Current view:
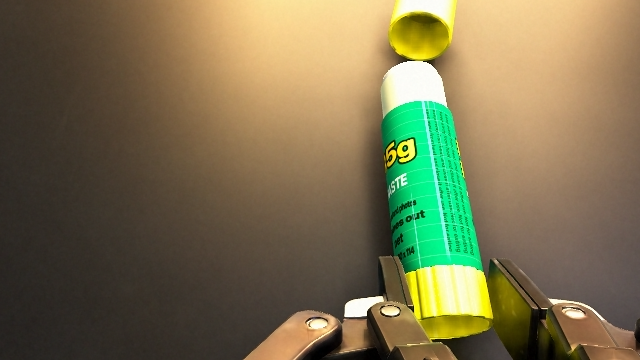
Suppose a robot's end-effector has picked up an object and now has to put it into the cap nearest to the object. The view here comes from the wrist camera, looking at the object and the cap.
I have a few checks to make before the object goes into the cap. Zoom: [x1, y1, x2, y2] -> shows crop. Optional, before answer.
[280, 0, 630, 350]
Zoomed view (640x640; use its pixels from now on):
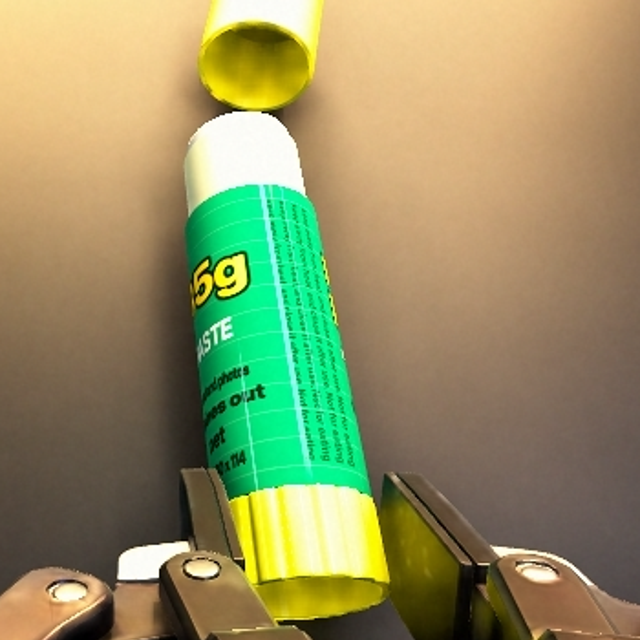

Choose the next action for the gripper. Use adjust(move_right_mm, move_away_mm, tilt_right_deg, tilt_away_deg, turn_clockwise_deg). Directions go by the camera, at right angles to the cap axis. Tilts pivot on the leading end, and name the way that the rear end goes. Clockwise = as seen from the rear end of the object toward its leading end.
adjust(0.4, 0.9, -15, -1, 0)

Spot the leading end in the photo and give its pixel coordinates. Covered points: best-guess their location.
(237, 146)

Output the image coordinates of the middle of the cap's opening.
(254, 68)

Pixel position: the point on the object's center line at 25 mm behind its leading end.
(249, 227)

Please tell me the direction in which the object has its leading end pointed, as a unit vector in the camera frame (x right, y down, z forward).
[-0.01, -0.85, 0.53]

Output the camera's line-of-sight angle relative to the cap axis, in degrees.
41

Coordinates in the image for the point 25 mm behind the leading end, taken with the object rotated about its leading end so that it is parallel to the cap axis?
(222, 224)

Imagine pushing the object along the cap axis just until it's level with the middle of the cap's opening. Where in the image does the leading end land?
(253, 65)
